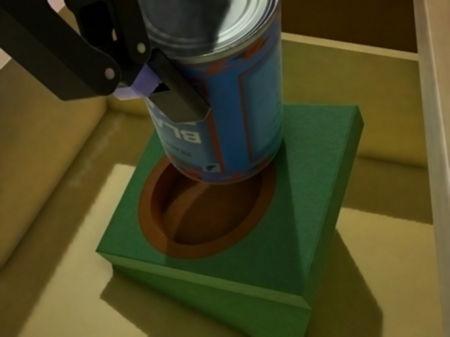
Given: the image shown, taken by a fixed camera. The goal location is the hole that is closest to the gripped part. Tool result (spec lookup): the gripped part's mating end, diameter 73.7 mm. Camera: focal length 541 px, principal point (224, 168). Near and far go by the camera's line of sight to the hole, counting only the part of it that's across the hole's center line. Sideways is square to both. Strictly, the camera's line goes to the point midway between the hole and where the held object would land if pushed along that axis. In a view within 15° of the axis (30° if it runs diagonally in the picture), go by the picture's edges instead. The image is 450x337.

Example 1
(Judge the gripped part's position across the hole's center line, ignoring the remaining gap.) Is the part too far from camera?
Yes
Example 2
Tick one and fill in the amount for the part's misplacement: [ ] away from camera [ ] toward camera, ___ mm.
Away from camera, 16 mm
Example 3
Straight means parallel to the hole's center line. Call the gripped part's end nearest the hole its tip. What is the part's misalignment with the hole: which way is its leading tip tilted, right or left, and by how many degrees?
Left, 11 degrees
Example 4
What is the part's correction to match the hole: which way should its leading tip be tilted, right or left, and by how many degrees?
Right, 11 degrees
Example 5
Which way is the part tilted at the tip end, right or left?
Left
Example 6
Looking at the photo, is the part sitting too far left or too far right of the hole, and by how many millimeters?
Too far right, 30 mm
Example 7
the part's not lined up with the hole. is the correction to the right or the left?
to the left
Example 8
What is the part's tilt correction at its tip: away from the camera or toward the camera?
The tip needs 15° toward the camera.
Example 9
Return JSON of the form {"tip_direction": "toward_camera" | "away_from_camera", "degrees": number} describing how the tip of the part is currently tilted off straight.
{"tip_direction": "away_from_camera", "degrees": 15}
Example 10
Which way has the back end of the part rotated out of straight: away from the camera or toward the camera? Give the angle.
Toward the camera, 15°
